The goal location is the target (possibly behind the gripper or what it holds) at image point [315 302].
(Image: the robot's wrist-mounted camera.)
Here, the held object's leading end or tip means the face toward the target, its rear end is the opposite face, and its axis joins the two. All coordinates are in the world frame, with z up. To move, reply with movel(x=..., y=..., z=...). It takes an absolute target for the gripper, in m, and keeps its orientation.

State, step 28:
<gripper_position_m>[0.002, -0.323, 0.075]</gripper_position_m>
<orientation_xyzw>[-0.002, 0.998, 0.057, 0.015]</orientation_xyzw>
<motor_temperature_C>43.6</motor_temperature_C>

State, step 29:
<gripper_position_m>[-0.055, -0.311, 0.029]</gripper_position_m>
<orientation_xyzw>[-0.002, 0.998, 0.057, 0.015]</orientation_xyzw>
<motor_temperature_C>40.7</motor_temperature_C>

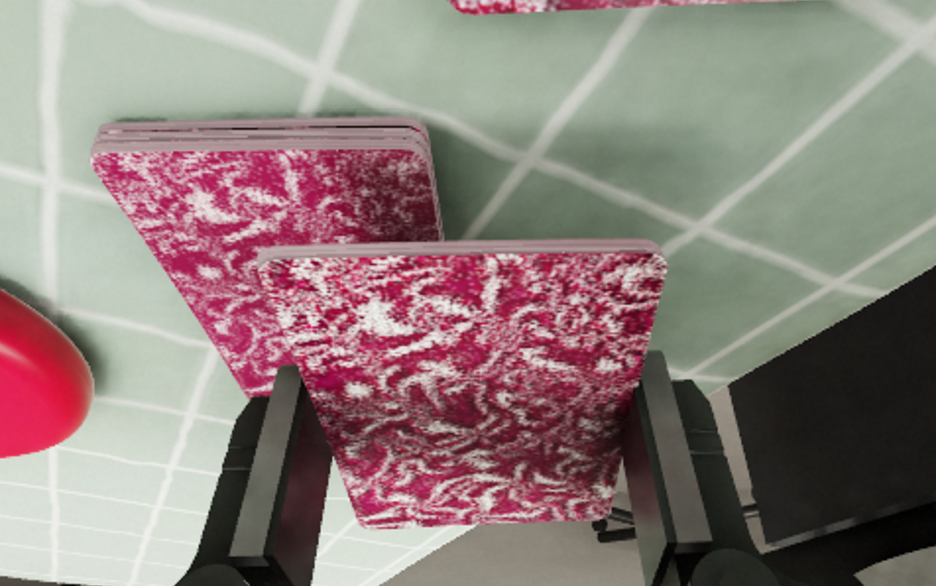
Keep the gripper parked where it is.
movel(x=-0.055, y=-0.311, z=0.029)

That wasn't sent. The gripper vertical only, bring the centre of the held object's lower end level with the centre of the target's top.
movel(x=-0.055, y=-0.311, z=0.003)

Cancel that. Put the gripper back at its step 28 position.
movel(x=0.002, y=-0.323, z=0.075)
